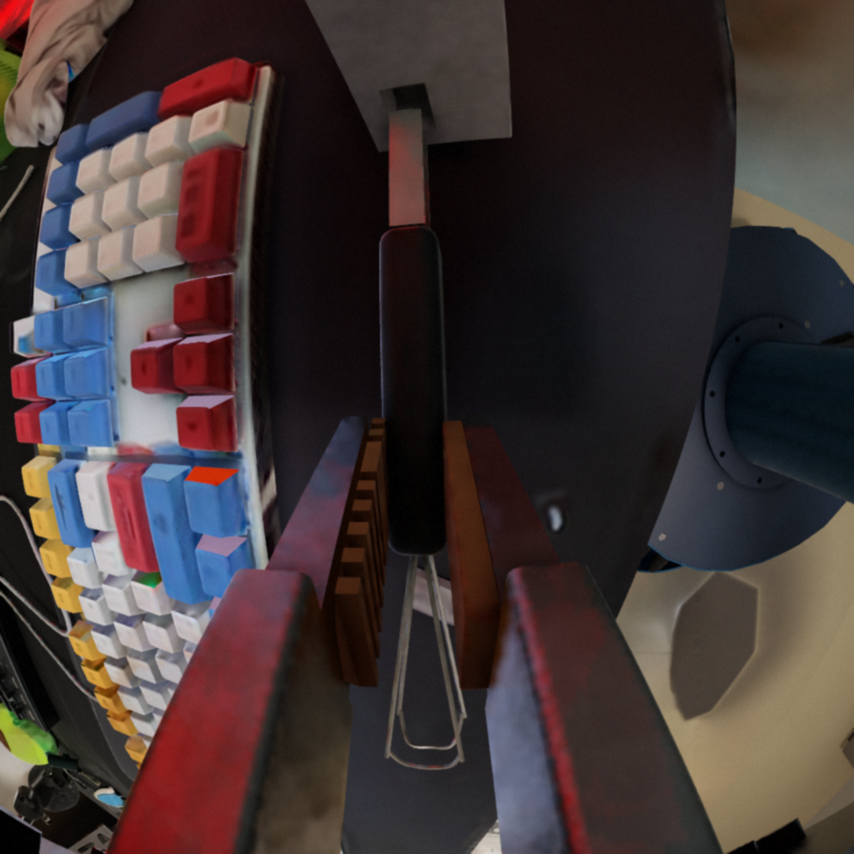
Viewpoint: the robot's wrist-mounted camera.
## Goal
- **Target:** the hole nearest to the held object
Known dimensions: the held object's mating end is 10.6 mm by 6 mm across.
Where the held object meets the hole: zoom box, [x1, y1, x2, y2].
[320, 0, 560, 240]
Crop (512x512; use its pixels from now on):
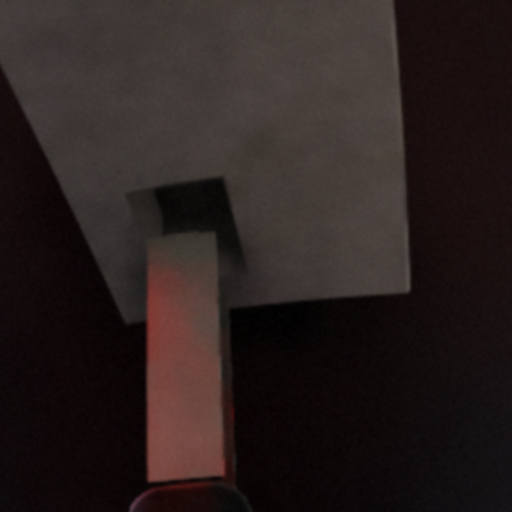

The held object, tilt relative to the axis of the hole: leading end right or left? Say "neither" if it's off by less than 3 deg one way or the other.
neither

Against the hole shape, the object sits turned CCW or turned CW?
CW

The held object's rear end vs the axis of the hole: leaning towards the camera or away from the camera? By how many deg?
away, 6 deg

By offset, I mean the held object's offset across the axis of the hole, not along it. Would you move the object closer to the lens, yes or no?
Yes
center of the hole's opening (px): [189, 233]
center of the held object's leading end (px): [189, 264]
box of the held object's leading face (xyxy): [147, 227, 228, 299]
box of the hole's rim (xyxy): [123, 176, 248, 285]
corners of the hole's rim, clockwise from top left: [123, 192], [222, 176], [248, 273], [160, 285]
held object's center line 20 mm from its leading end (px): [193, 438]
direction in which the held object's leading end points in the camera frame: [-0.03, -1.00, -0.03]
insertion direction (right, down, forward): [-0.02, -1.00, 0.09]
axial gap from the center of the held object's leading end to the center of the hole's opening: 2.3 mm
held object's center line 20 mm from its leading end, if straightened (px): [189, 425]
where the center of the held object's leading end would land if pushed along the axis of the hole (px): [190, 249]
